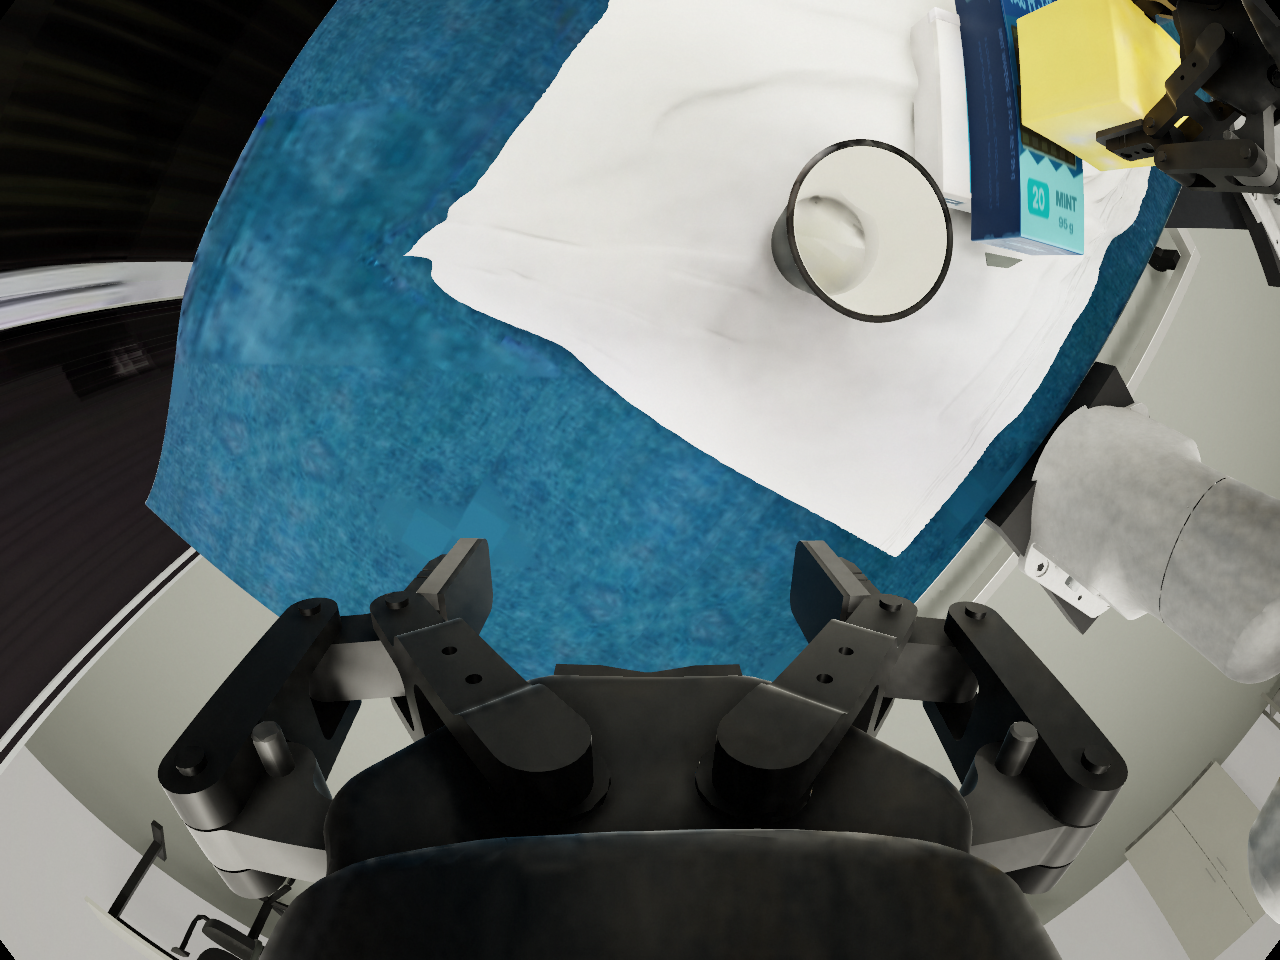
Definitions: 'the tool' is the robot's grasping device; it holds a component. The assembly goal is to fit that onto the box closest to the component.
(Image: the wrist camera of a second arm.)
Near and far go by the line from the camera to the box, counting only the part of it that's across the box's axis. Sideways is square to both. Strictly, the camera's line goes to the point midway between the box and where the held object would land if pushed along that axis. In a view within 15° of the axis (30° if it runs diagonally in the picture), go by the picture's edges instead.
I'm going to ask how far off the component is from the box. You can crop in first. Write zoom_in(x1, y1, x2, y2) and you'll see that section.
zoom_in(850, 0, 1250, 400)
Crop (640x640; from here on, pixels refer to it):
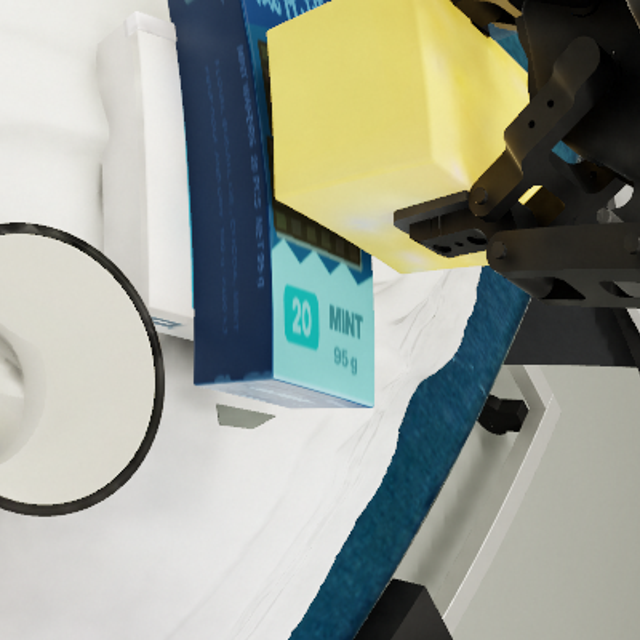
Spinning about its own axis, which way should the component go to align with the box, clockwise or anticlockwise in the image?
It should go anticlockwise.
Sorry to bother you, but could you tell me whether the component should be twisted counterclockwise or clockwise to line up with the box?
Counterclockwise
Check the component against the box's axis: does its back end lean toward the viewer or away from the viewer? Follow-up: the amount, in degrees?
away, 4°
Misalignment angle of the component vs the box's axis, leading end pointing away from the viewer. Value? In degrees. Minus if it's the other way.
-4
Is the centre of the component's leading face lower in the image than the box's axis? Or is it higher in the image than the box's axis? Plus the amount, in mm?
lower, 3.8 mm
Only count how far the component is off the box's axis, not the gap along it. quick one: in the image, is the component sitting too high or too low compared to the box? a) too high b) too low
b
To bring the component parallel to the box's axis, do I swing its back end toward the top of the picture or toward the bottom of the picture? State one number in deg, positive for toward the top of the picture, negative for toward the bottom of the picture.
2
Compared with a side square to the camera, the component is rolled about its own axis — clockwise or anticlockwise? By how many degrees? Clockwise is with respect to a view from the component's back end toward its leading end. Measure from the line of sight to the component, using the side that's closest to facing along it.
clockwise, 36°
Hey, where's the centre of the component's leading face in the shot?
(339,152)
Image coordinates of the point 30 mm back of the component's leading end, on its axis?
(399,135)
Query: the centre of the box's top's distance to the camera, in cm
36.9 cm
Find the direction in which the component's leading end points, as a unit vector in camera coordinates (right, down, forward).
[-0.09, -0.32, 0.94]
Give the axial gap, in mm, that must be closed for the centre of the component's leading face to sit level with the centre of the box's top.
10.7 mm
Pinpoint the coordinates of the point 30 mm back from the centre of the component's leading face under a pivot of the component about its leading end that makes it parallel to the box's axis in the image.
(395,133)
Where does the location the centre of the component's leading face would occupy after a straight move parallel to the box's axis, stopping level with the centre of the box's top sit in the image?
(321,159)
